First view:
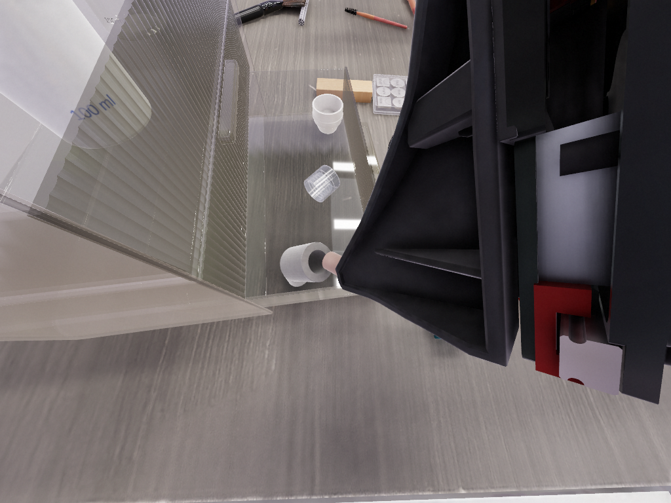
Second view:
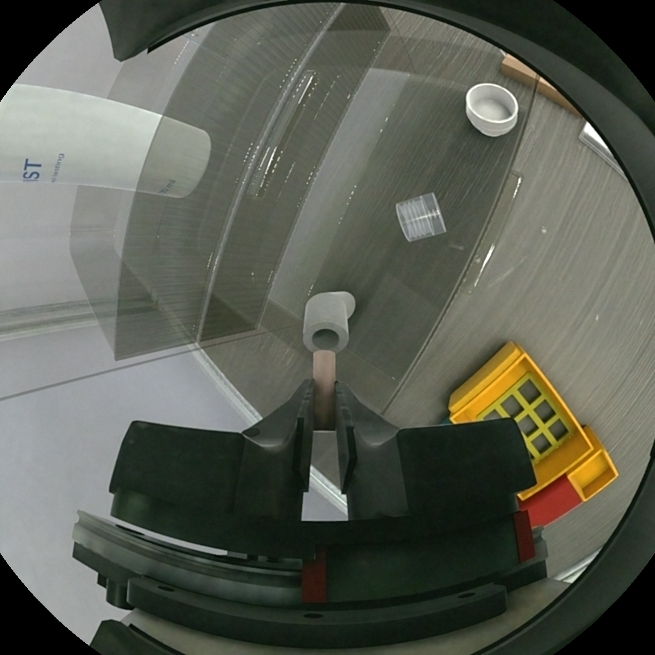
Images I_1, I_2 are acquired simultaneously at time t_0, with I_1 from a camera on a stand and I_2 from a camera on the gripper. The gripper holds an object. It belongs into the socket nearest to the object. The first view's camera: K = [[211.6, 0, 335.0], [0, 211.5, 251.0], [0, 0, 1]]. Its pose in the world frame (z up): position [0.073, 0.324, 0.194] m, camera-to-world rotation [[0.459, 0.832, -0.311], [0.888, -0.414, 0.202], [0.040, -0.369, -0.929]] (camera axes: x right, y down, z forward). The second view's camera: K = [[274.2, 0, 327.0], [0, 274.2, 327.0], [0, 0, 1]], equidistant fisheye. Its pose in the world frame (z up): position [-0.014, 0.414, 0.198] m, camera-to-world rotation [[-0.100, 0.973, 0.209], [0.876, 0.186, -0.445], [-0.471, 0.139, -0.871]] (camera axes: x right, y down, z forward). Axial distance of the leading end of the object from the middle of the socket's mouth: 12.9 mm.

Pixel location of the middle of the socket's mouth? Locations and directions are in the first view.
(318,261)
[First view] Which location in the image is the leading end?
(329,260)
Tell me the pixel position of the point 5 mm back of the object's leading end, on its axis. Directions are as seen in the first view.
(334,263)
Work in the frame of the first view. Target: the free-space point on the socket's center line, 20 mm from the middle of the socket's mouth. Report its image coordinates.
(337,260)
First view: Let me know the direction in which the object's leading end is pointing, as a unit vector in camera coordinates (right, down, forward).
[-0.70, -0.33, 0.63]
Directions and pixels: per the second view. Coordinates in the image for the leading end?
(324,353)
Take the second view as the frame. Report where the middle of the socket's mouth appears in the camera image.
(325,339)
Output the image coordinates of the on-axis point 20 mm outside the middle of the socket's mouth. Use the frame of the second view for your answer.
(325,363)
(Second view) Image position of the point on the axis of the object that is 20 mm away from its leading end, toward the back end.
(324,388)
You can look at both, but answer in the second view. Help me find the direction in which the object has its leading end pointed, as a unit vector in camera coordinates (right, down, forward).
[0.00, -0.91, 0.42]
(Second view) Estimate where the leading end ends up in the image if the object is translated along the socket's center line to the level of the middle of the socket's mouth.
(324,338)
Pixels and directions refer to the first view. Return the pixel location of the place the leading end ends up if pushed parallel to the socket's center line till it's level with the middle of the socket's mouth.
(317,261)
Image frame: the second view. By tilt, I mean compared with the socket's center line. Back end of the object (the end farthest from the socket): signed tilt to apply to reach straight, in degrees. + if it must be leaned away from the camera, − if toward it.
-25°
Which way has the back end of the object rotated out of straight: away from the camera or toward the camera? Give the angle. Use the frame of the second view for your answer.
Away from the camera, 25°
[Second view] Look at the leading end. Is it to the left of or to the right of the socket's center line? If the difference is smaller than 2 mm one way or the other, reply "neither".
neither
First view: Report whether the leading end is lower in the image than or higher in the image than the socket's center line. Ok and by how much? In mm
0.4 mm higher
